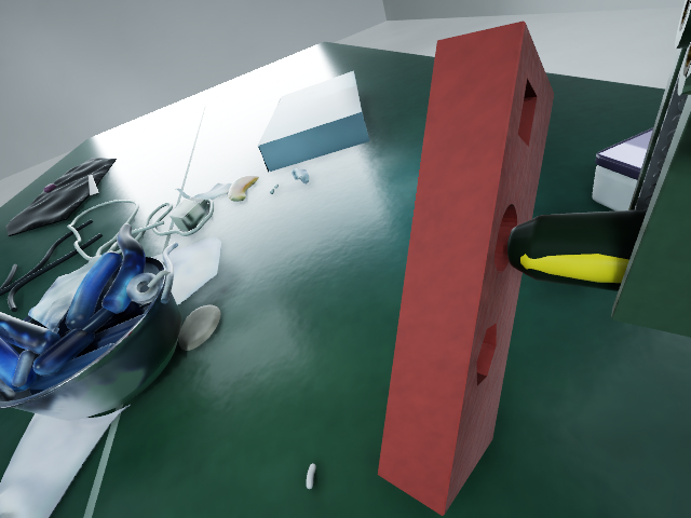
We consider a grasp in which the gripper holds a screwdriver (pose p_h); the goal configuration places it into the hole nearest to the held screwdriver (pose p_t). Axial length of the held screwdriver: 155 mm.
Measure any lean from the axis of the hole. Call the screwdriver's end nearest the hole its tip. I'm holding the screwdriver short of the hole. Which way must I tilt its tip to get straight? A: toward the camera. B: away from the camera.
A
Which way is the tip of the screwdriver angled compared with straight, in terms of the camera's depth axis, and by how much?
Away from the camera, 4°
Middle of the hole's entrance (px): (506, 239)
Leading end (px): (509, 246)
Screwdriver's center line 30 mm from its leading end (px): (611, 251)
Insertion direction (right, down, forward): [-0.78, -0.16, 0.60]
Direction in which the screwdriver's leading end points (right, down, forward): [-0.75, -0.07, 0.66]
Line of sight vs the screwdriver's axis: 74°
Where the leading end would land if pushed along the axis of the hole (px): (506, 246)
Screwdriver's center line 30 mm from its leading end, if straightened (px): (610, 260)
